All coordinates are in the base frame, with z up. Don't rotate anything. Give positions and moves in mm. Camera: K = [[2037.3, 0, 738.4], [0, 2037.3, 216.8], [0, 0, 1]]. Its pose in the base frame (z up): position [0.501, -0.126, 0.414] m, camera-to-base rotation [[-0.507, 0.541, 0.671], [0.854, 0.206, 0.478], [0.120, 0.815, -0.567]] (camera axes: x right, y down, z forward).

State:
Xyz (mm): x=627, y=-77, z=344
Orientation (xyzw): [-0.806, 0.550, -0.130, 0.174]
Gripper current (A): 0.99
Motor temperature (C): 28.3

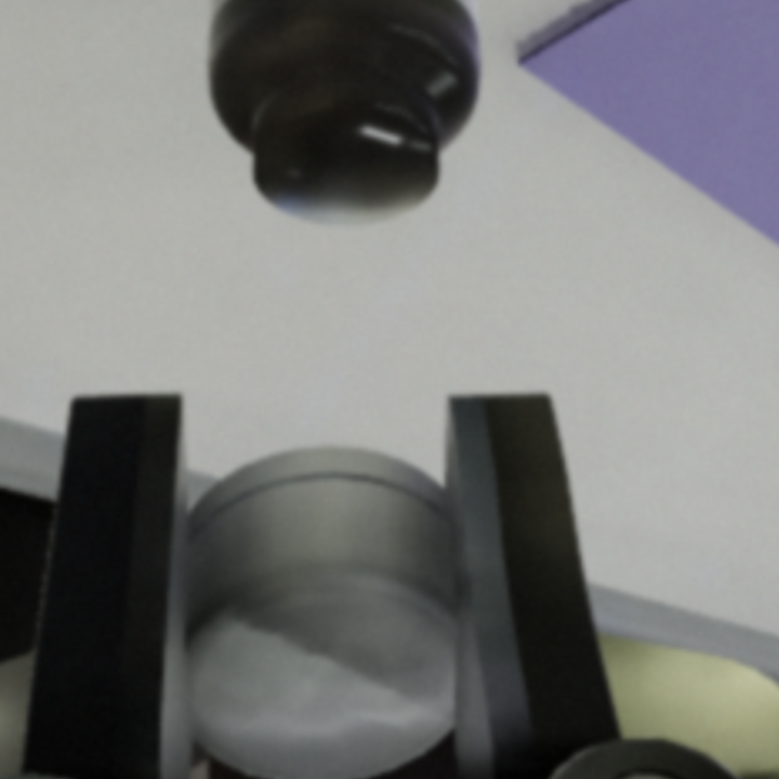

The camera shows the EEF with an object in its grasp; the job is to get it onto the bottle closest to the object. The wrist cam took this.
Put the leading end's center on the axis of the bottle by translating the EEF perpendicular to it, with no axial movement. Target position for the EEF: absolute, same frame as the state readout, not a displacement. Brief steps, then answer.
Now at x=627, y=-77, z=344
Move by x=3, y=3, z=0
x: 627 + 3 = 630
y: -77 + 3 = -74
z: 344 + 0 = 344
Final answer: x=630, y=-74, z=344
